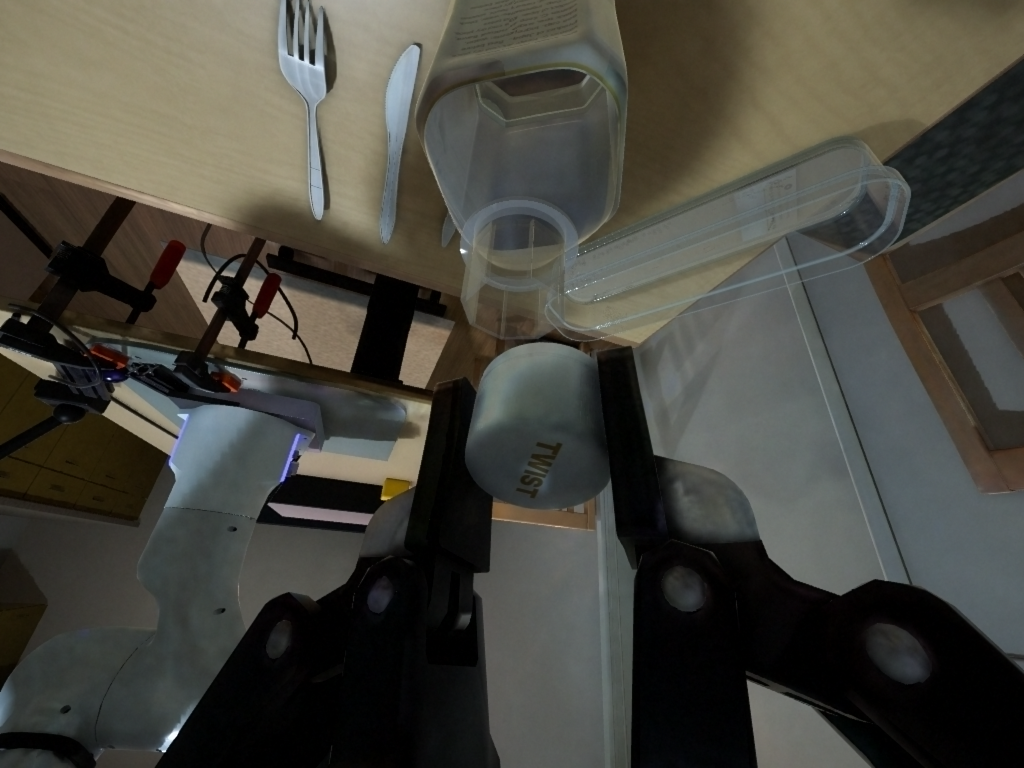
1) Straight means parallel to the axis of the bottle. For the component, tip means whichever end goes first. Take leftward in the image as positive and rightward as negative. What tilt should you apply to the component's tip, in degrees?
4°
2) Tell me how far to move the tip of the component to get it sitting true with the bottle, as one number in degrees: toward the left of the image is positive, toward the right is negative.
4°
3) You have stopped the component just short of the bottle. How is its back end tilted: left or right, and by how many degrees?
Left, 4°
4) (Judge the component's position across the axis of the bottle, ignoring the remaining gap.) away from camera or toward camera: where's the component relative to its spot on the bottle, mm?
away from camera, 6.8 mm
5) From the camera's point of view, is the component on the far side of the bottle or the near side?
The far side
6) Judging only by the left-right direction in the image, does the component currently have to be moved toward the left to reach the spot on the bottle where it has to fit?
Yes
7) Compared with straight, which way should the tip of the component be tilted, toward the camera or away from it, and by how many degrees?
Toward the camera, 23°
